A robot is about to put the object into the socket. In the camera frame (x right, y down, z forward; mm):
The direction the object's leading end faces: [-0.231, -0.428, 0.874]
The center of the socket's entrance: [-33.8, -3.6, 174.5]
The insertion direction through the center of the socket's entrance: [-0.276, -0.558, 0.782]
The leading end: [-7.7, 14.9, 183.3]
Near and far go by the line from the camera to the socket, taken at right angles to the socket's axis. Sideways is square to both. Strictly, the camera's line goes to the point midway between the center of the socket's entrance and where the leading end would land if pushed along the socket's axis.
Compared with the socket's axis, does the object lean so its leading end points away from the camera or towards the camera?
Away

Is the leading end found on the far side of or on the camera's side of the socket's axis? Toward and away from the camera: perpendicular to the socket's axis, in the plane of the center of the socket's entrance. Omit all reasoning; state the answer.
Far side

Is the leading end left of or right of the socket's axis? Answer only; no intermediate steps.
Right

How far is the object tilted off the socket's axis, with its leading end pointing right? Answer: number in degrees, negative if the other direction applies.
0.8
